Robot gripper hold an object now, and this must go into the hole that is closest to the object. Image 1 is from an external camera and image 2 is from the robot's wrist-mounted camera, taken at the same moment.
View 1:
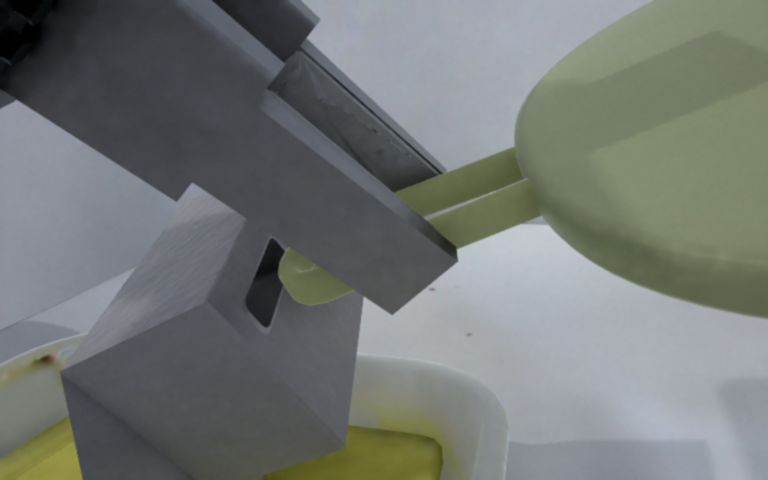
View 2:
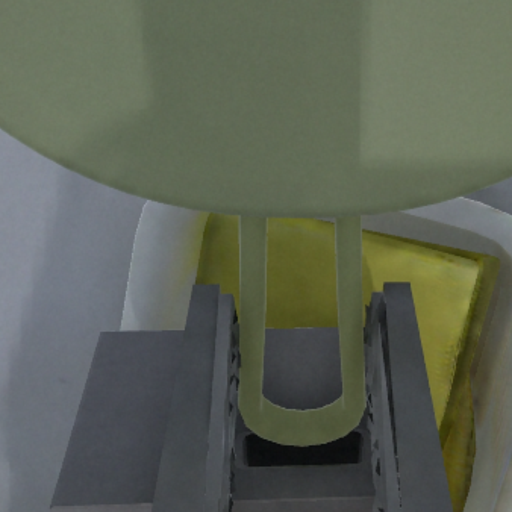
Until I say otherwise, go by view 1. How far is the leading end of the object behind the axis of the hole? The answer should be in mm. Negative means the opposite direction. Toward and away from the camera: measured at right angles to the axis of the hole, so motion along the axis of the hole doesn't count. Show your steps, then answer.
View 1: leading end at [285, 273], hole at [269, 279]
View 2: leading end at [303, 435], hole at [303, 448]
Let g be the gap along the axis, d the offset away from view 1's camera, and s the offset downward in view 1
s ≈ 0.2 mm
In view 1 it looks 3.5 mm out along the axis: 0.86 g + 0.51 d = 3.5
In view 2 it looks -0.1 mm across the axis (right is positive): -0.9 d + 0.44 s = -0.1
Solving: g = 3.9 mm, d = 0.2 mm
=> +0.2
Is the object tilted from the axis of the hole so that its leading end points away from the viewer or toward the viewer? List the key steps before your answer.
If it were straight, the object would be seen about 61° from end-on
It's seen about 63° from end-on
Its back end leans 63 - 61 = 2° away from the viewer, so its leading end points toward the viewer
=> Toward
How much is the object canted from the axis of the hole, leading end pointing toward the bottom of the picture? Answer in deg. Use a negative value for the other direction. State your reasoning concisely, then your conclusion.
Leading end at [285, 273]
50 mm back along its center line: [512, 183]
If it were straight, that would be at [506, 169]
The difference has a component of 15.8 px toward the bottom of the picture
At about 5.43 px/mm, that's 15.8 / 5.43 = 2.9 mm
Its back end leans asin(2.9 / 50) = 3° that way, so its leading end points toward the top of the picture
=> -3
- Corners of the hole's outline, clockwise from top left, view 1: [271, 235], [291, 259], [267, 331], [243, 304]
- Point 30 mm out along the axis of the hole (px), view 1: [391, 222]
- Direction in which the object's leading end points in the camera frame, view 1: [-0.90, 0.35, 0.27]
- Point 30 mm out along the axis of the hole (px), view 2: [304, 343]
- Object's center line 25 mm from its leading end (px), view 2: [301, 340]
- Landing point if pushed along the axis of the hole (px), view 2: [303, 447]
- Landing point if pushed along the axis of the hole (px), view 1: [270, 280]
